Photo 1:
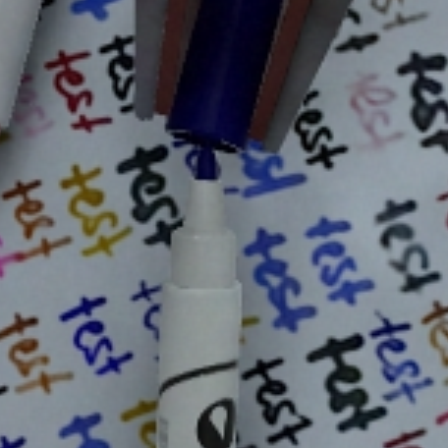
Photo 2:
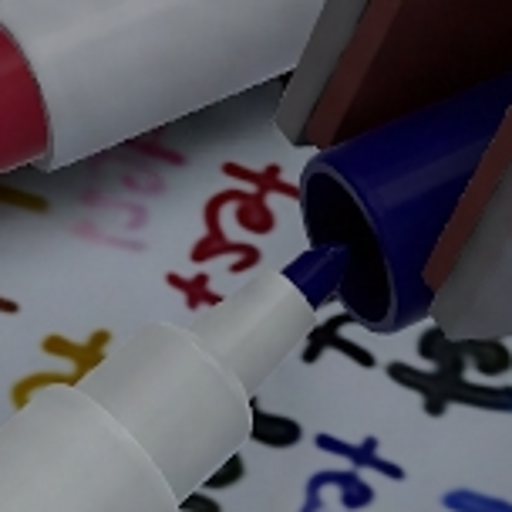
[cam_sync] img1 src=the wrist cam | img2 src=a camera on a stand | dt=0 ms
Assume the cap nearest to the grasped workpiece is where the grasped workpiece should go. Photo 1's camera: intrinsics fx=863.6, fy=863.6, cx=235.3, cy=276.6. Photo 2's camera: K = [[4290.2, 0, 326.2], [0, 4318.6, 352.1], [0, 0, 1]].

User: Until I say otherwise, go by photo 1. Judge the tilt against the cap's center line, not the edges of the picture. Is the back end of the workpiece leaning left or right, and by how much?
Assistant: Right, 12.9°
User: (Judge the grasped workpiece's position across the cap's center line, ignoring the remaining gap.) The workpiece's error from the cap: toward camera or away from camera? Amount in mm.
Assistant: Toward camera, 1.0 mm.
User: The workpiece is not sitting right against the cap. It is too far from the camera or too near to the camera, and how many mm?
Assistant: Too near to the camera, by 1.0 mm.
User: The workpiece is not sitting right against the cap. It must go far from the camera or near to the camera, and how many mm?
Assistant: Far from the camera, by 1.0 mm.
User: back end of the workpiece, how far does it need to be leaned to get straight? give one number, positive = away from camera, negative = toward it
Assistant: -11.1°
